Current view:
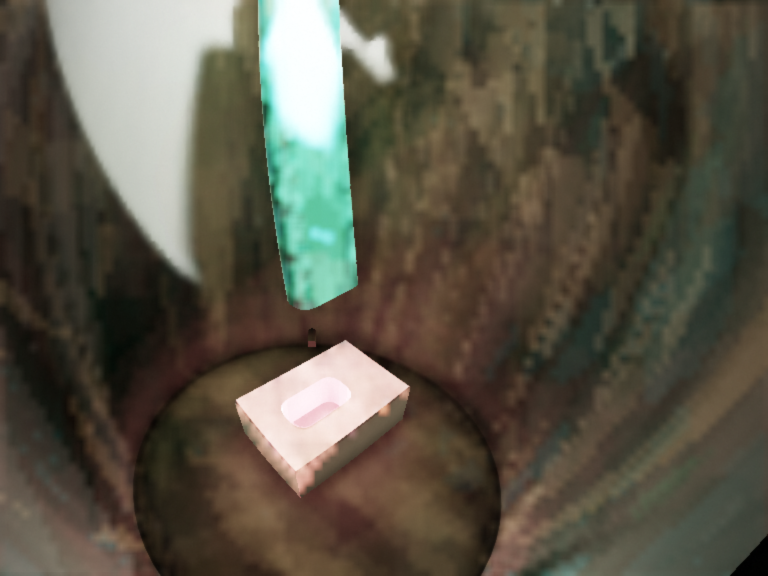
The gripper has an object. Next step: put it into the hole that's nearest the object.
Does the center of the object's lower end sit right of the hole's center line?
yes
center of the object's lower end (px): (323,291)
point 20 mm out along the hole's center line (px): (315,341)
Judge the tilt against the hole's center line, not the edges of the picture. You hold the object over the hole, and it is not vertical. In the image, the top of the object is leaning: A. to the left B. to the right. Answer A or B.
A
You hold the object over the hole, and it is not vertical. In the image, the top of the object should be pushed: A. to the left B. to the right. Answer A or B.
B
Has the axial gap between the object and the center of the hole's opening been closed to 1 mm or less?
no
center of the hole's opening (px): (316,401)
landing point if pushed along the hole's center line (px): (323,385)
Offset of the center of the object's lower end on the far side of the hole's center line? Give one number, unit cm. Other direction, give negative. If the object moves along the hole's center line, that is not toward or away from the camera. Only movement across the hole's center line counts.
0.53
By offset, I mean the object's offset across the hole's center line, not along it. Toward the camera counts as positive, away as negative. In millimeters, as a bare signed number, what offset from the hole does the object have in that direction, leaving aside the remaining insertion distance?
-5.3
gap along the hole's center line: 2.90 cm
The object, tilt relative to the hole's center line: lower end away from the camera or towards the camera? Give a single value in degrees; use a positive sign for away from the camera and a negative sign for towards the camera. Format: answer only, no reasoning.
-4
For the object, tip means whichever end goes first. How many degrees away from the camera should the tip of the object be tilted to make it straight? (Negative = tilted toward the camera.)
4°
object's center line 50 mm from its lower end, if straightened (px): (342,29)
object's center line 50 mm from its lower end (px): (306,34)
